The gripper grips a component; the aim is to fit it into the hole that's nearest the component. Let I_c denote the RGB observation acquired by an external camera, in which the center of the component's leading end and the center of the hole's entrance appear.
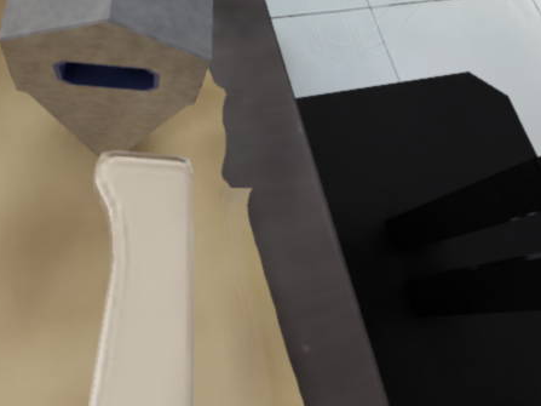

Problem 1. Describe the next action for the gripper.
Twist the component 9 degrees anticlockwise, as seen from its tail end. Shift the component 10.3 mm to the left and 12.5 mm further from the camera. Then slide it straight in.

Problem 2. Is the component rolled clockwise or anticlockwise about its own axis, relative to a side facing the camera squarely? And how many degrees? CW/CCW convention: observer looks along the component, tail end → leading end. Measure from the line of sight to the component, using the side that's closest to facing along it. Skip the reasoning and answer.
12 degrees clockwise

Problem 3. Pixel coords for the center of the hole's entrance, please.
(108, 77)

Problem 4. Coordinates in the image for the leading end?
(144, 157)

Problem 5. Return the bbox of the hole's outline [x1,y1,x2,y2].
[58, 63, 154, 89]

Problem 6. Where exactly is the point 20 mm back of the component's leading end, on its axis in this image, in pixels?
(139, 254)

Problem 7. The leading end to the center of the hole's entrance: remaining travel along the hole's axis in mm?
24.0 mm

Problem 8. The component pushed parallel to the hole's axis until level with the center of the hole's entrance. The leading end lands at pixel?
(152, 58)

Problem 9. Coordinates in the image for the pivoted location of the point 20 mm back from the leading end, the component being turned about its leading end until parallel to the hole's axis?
(137, 254)
